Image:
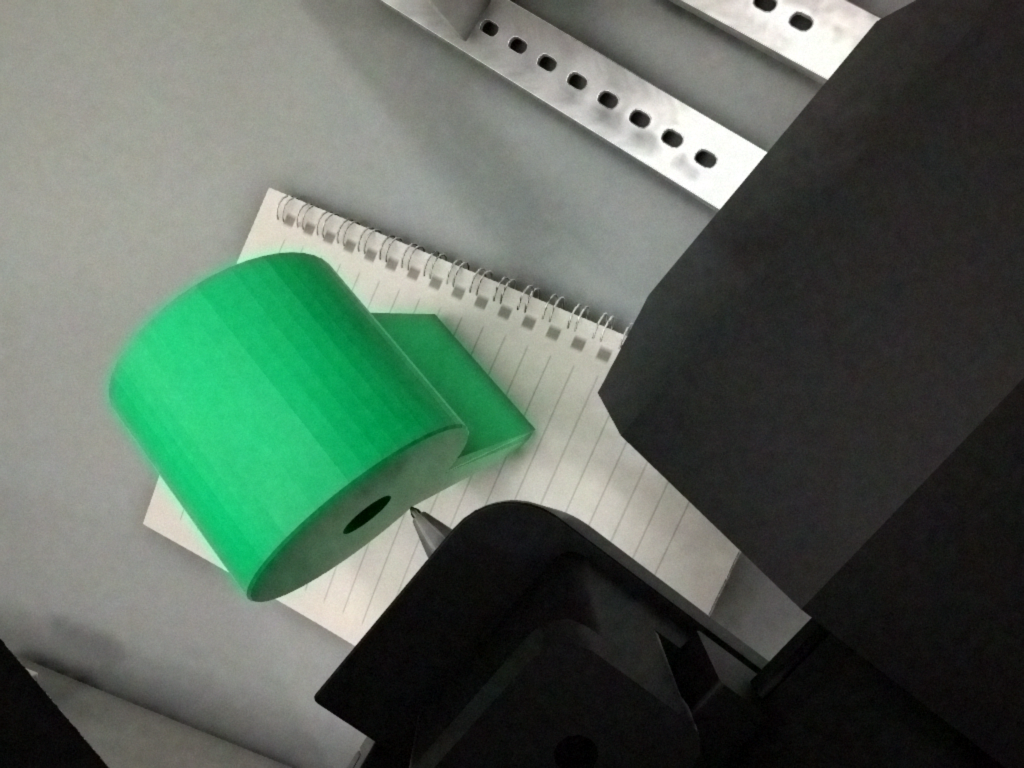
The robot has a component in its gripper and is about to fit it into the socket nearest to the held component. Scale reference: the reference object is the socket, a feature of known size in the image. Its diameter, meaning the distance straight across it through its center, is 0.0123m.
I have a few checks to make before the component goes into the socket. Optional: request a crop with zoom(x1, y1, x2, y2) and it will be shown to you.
zoom(310, 400, 490, 580)
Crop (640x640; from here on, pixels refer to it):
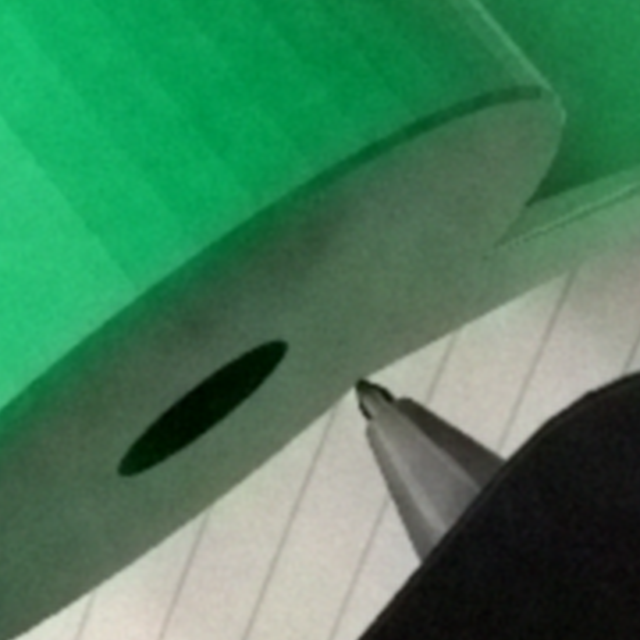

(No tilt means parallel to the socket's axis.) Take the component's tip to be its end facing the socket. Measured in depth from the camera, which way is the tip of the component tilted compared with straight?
Away from the camera

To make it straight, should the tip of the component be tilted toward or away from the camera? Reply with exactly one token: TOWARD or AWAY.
TOWARD

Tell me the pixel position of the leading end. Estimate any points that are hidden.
x=359, y=382

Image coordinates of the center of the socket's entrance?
x=203, y=408

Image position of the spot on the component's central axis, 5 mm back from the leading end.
x=409, y=442

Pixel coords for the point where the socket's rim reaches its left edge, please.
x=118, y=475

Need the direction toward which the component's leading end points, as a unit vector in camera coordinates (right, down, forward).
[-0.65, -0.62, 0.44]

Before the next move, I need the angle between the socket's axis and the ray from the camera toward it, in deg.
78.1

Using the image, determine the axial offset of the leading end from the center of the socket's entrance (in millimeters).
4.7

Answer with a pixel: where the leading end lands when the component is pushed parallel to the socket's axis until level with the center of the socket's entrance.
x=311, y=322

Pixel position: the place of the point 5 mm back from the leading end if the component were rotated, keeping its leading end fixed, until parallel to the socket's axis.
x=411, y=447
